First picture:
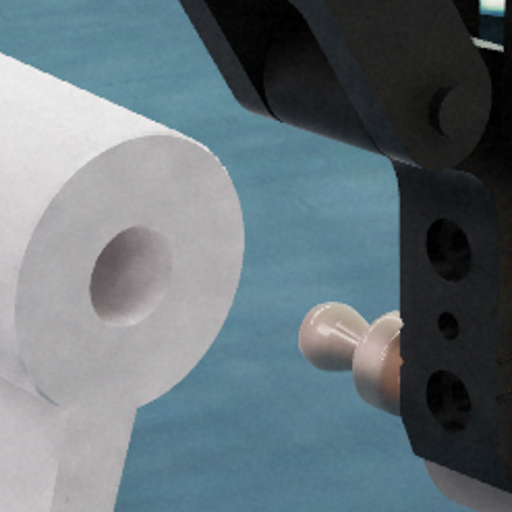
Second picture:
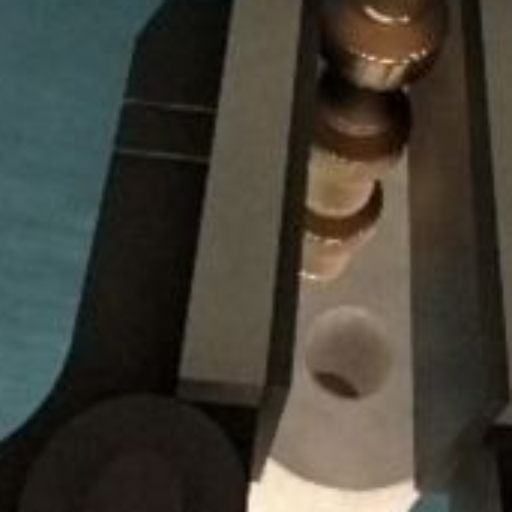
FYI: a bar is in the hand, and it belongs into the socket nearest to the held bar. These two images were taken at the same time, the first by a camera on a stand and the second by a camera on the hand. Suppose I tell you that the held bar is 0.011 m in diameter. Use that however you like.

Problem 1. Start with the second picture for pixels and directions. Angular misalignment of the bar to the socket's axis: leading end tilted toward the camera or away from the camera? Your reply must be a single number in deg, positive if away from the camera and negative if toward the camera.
3

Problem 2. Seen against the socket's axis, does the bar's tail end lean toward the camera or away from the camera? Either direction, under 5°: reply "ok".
ok

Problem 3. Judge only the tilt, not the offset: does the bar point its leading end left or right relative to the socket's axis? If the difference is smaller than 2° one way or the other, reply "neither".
neither
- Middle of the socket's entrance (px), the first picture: (131, 276)
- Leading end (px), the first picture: (315, 330)
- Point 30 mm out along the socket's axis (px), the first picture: (304, 361)
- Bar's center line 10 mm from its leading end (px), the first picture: (378, 354)
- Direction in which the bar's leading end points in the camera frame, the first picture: [-0.63, -0.24, 0.73]
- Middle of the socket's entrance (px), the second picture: (350, 351)
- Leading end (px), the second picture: (312, 257)
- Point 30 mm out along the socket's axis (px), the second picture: (400, 240)
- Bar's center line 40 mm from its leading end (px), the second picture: (369, 58)
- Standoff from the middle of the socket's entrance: 22 mm
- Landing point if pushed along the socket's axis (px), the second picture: (286, 337)
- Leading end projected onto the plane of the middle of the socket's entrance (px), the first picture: (188, 269)

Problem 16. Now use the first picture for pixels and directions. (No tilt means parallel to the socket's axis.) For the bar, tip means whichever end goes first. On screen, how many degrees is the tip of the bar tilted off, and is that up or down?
3°, down

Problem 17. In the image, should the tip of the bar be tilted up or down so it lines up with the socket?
up

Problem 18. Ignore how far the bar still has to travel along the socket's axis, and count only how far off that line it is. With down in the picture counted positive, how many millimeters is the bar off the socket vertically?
-4 mm

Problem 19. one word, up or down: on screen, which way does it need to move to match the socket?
down
